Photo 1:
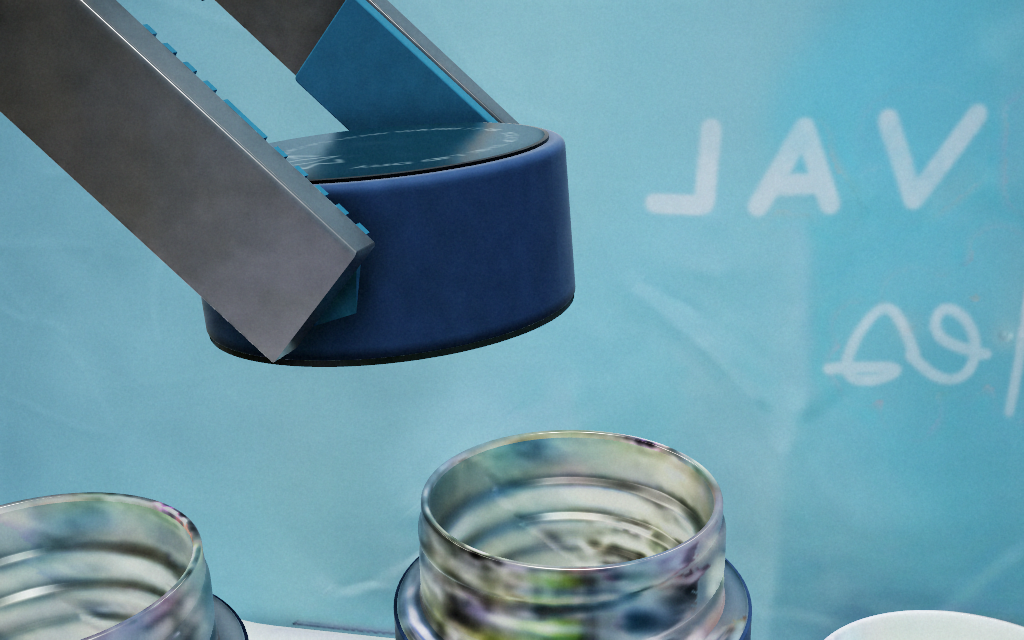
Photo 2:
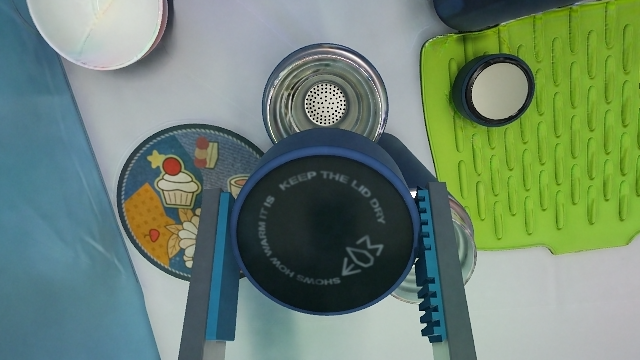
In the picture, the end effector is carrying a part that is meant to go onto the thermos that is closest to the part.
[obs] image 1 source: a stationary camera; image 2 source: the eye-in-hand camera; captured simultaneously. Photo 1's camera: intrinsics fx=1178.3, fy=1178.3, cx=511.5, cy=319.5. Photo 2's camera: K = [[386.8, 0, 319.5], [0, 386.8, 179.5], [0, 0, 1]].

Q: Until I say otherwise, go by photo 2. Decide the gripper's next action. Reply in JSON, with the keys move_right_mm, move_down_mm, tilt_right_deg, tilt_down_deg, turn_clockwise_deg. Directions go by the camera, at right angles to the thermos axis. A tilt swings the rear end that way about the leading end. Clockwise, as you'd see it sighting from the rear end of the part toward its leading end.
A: {"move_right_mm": -1.5, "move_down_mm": -32.1, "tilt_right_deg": 1, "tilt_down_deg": -4, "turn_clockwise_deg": 0}
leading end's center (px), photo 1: (393, 306)
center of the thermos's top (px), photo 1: (571, 490)
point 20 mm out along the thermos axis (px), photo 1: (570, 383)
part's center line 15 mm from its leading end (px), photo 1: (383, 222)
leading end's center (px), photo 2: (326, 205)
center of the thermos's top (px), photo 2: (324, 114)
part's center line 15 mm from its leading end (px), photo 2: (325, 222)
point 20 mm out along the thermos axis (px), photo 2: (323, 120)
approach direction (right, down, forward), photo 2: [0.03, -0.28, 0.96]
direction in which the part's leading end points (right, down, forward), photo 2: [0.04, -0.35, 0.94]
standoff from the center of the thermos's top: 30.5 mm
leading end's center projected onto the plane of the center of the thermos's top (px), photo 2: (327, 183)
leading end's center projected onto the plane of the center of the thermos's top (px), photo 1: (402, 465)
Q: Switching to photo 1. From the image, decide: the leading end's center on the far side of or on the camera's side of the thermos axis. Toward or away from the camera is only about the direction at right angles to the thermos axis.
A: far side
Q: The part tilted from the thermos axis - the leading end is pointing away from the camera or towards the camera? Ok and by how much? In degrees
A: 3 deg towards
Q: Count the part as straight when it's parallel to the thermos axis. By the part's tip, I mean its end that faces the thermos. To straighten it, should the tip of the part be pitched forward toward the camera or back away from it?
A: The tip should be pitched back away from the camera.
